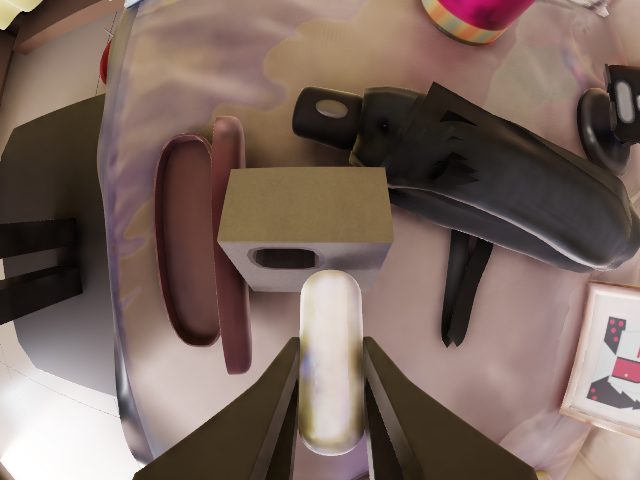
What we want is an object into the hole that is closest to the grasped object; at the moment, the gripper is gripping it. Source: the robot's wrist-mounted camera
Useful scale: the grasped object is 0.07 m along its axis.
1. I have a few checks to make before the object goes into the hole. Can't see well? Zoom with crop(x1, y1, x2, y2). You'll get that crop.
crop(120, 170, 430, 480)
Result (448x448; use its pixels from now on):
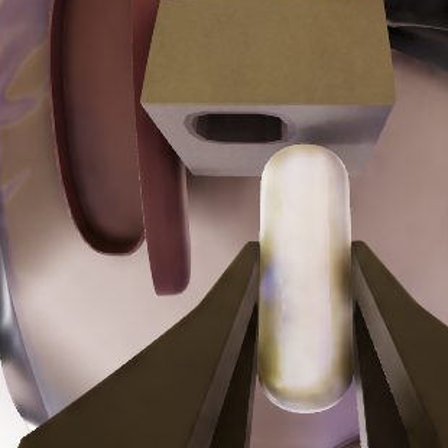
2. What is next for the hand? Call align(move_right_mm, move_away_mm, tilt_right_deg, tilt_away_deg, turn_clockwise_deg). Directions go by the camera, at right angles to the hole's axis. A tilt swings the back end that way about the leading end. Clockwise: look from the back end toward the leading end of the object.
align(-17.6, -5.4, 0, 2, 0)
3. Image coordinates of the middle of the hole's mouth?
(240, 129)
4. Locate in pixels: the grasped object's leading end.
(304, 147)
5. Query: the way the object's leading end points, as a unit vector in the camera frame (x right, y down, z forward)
[0.00, -0.88, 0.47]
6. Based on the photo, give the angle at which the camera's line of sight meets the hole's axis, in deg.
68
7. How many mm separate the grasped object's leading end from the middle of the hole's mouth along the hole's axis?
2.9 mm
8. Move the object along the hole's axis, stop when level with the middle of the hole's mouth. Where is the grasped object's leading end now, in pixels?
(304, 138)
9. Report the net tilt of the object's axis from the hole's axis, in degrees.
2
